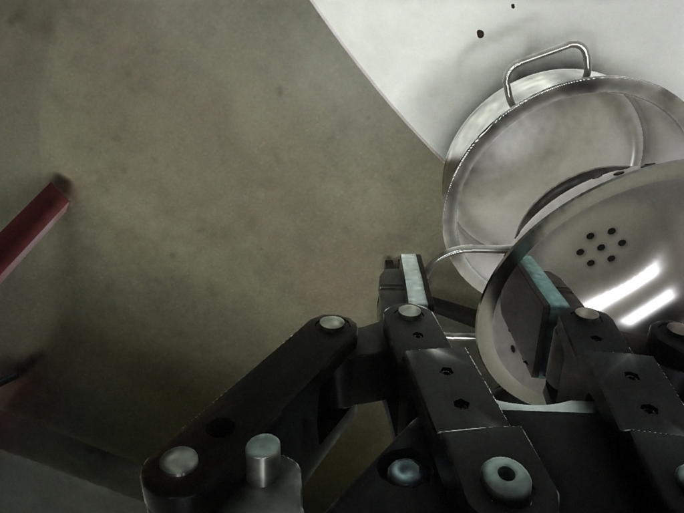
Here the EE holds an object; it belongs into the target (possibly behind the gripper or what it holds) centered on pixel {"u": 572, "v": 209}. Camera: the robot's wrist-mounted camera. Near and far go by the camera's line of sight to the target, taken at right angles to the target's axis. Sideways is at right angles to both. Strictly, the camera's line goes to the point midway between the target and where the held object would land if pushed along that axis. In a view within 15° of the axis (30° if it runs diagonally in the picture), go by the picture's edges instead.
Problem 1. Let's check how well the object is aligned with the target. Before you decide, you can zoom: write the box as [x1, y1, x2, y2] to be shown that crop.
[304, 0, 684, 380]
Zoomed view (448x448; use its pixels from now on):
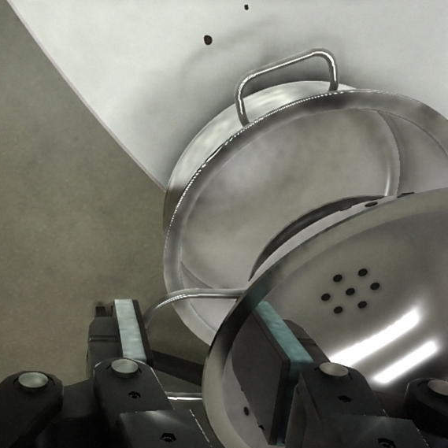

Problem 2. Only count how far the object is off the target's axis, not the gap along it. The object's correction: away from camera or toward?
Toward the camera.

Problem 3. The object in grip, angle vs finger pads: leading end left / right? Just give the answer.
left

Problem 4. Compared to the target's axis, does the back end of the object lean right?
no

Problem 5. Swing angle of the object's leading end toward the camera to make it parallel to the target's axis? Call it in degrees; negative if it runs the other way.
-1
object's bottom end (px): (340, 278)
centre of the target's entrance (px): (316, 246)
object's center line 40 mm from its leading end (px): (403, 366)
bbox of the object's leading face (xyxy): [247, 194, 439, 348]
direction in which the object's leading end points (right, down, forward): [0.00, -0.59, 0.81]
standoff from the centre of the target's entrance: 17.9 mm
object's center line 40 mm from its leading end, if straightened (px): (407, 361)
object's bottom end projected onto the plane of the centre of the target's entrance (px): (318, 250)
